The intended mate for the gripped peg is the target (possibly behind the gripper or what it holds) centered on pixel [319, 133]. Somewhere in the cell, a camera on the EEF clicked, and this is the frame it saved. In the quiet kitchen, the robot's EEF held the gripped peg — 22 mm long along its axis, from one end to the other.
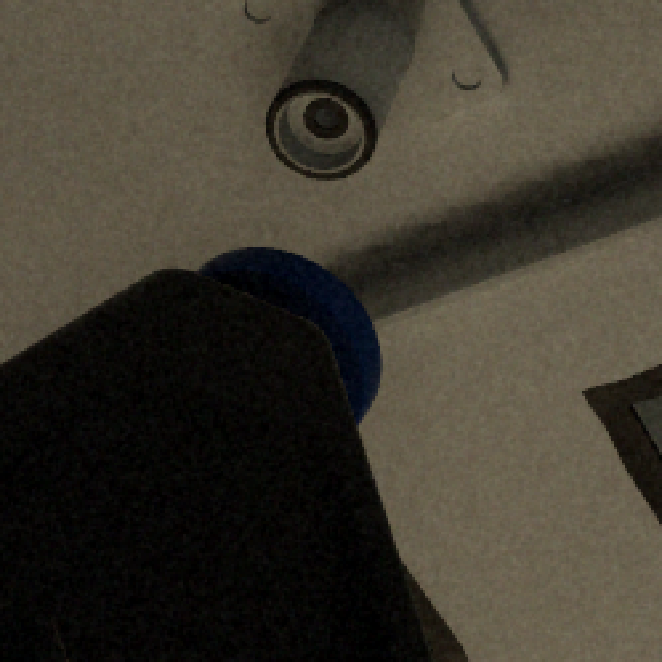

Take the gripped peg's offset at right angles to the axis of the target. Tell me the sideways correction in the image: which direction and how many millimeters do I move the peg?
Left, 3.5 mm
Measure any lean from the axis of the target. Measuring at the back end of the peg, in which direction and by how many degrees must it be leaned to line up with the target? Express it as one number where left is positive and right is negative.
-9.6°
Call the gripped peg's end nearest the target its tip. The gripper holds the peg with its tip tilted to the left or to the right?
The tip is tilted to the right.
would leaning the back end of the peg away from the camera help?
yes
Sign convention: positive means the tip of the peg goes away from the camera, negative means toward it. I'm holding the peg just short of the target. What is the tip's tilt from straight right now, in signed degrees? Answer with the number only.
3.2
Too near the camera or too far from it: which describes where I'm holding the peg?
Too far from it.
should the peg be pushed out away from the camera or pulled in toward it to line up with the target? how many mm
pulled in toward the camera, 2.7 mm
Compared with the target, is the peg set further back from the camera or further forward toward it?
Further back
